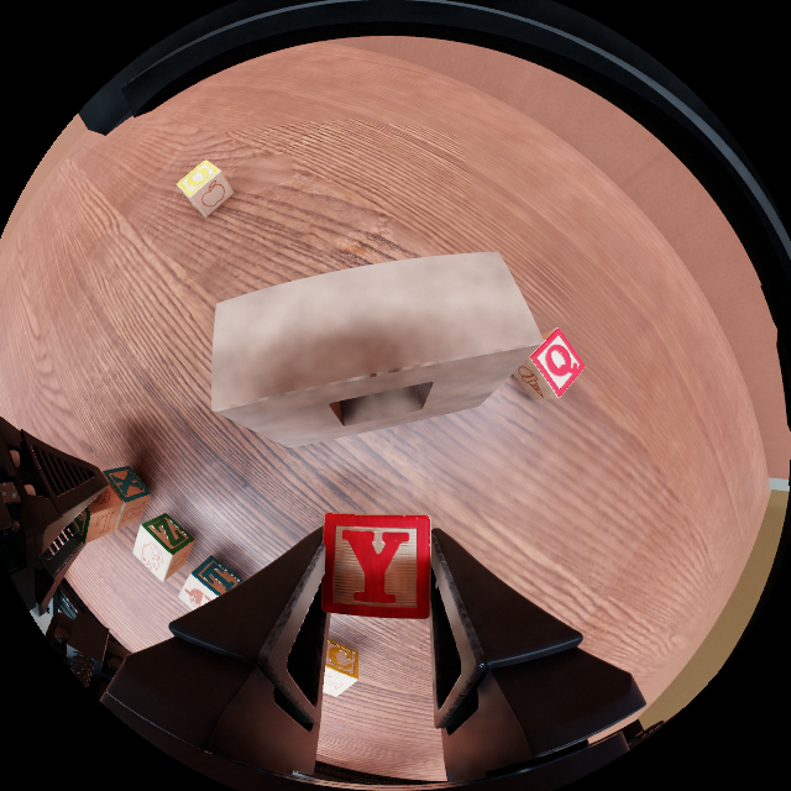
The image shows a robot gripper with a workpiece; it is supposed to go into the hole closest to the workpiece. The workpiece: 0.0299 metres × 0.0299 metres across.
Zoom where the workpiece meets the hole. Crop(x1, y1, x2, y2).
crop(170, 290, 490, 610)
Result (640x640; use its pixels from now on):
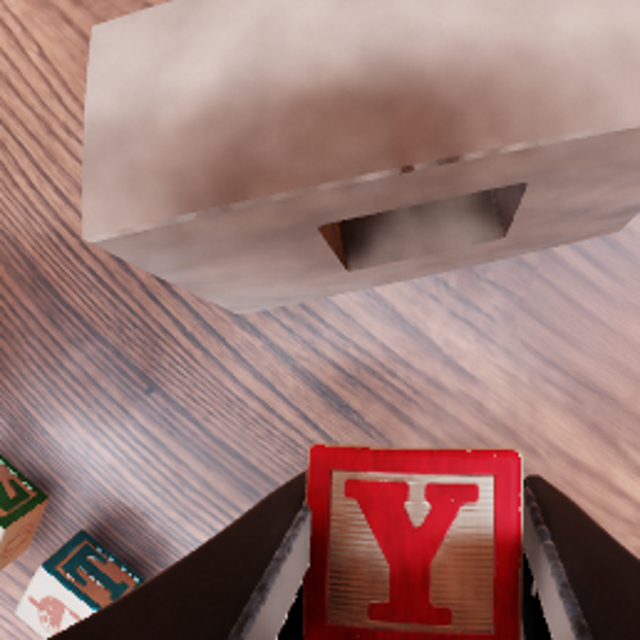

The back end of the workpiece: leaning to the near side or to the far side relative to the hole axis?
Near side

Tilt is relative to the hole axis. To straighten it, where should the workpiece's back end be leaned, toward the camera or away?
It should be leaned away from the camera.

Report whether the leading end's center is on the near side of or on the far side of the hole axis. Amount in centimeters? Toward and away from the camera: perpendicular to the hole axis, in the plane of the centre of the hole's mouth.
0.22 cm to the far side

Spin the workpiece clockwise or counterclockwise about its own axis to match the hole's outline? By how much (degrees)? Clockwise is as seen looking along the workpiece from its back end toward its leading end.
6° clockwise

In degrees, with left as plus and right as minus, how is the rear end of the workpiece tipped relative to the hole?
+14°

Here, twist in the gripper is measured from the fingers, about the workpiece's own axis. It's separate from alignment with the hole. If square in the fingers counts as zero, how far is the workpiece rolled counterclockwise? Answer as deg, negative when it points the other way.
+7

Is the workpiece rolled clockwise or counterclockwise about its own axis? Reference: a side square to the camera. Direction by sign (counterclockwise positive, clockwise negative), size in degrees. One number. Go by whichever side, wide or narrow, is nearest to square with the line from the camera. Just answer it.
+8
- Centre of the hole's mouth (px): (425, 233)
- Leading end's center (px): (426, 451)
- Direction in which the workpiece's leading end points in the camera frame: [0.01, -0.90, 0.44]
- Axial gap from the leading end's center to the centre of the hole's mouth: 3.47 cm
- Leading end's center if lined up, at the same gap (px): (474, 441)
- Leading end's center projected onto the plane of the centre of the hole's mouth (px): (381, 246)
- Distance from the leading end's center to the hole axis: 0.80 cm
